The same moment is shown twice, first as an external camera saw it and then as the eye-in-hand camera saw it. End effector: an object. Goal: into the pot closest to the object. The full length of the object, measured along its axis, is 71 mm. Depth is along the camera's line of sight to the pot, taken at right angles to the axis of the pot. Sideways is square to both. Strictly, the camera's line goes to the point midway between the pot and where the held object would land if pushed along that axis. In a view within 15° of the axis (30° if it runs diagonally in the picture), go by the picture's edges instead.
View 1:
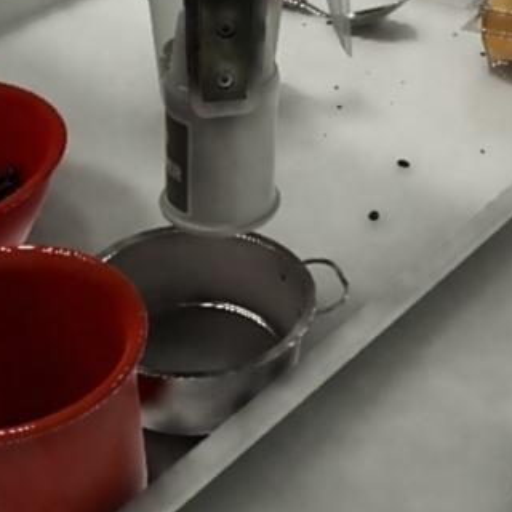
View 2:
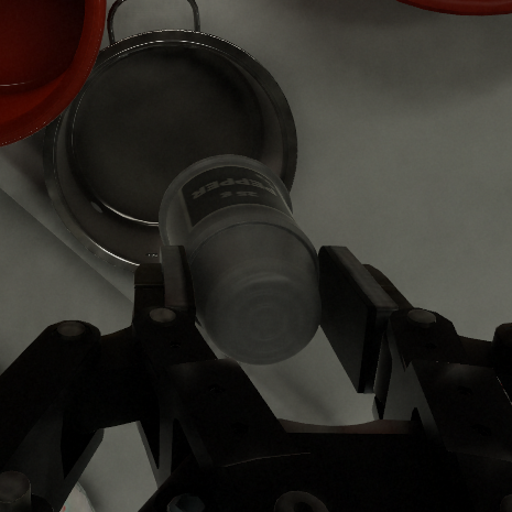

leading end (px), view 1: (219, 203)
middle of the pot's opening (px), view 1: (190, 292)
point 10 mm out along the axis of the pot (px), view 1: (189, 272)
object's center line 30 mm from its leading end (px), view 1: (220, 129)
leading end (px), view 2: (224, 217)
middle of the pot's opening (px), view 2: (169, 161)
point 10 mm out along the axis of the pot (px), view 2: (171, 169)
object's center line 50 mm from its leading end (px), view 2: (249, 282)
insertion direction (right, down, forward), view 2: [0.01, -0.35, 0.94]
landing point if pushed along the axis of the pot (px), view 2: (213, 192)
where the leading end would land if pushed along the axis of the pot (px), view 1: (219, 264)
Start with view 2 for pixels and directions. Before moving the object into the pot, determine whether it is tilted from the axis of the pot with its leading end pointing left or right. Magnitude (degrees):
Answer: right, 1 degree
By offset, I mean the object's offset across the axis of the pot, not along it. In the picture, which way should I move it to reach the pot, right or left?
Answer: left
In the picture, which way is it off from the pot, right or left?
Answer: right
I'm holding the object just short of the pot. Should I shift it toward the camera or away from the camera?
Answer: I should shift it toward the camera.
